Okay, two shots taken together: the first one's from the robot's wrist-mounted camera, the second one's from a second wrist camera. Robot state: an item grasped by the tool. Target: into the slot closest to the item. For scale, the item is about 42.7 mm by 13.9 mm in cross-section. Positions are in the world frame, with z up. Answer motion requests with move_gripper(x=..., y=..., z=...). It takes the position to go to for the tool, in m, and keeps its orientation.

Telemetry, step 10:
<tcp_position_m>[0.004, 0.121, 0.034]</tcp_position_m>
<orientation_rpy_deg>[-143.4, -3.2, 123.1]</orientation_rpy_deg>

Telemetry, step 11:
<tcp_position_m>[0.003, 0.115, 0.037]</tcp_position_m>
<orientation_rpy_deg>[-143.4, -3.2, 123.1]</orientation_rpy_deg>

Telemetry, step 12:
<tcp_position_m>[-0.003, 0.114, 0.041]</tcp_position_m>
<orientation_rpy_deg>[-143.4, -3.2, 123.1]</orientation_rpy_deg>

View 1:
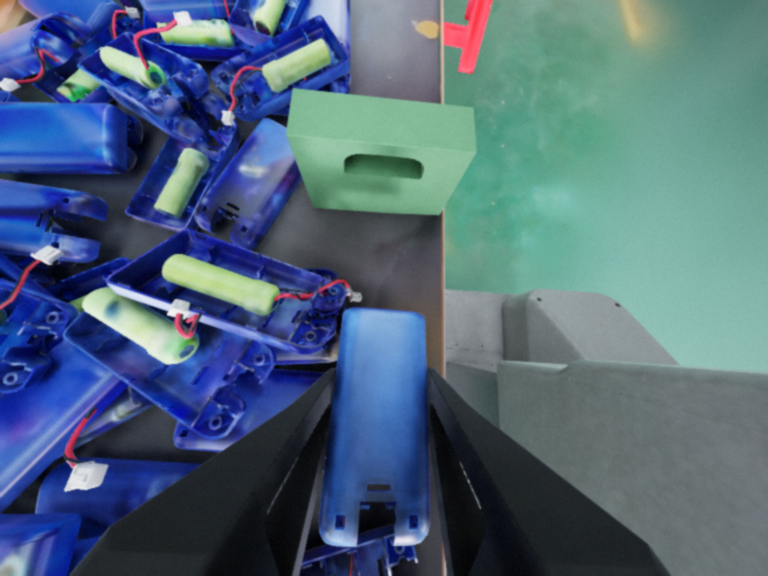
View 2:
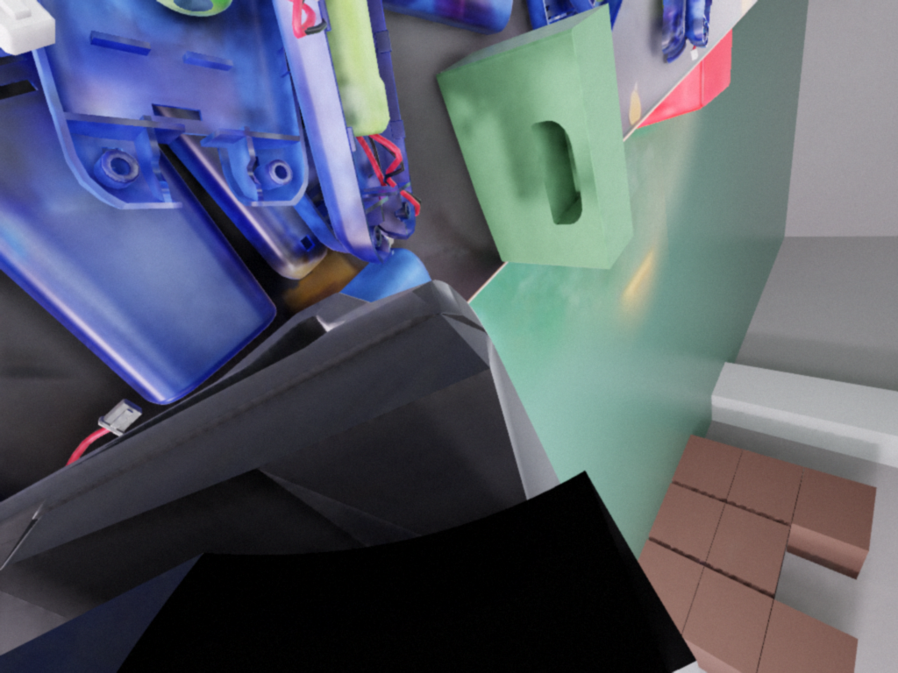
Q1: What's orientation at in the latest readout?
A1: [-143.4, -3.2, 123.1]
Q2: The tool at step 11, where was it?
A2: [0.003, 0.115, 0.037]
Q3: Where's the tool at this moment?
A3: [-0.003, 0.114, 0.041]
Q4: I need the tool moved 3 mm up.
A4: move_gripper(x=-0.003, y=0.114, z=0.044)
